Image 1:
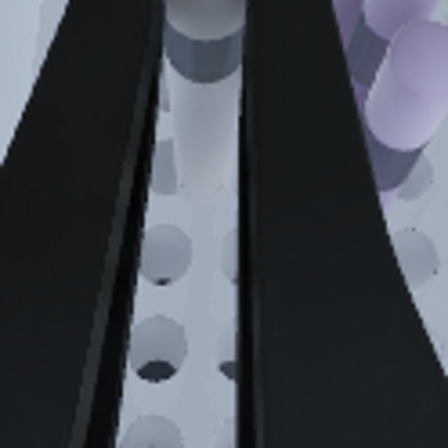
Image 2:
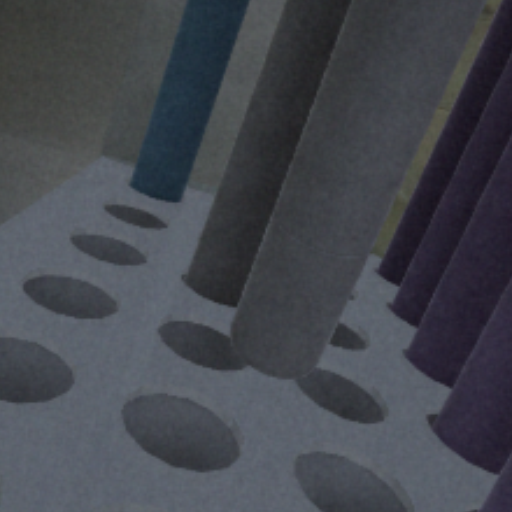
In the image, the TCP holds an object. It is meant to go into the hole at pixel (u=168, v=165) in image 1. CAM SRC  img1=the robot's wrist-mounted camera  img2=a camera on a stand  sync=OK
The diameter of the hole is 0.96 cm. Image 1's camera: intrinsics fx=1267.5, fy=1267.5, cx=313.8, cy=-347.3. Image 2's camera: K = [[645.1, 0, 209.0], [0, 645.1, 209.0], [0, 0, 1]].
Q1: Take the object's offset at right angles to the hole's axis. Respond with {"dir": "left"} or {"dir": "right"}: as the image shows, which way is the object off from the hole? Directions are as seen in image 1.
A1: {"dir": "right"}

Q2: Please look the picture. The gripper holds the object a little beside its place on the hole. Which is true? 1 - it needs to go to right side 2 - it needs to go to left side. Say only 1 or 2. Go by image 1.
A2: 2

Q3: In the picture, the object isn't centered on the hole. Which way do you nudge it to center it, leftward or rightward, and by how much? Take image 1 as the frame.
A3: Leftward, 5.8 mm

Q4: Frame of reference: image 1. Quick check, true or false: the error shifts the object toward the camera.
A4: True

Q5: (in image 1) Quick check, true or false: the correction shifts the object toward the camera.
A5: False

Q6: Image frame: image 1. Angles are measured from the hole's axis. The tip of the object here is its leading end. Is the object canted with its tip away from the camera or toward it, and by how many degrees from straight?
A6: Tip away from the camera, 8°

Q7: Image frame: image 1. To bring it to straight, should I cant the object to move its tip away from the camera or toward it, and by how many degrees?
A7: Tip toward the camera, 8°
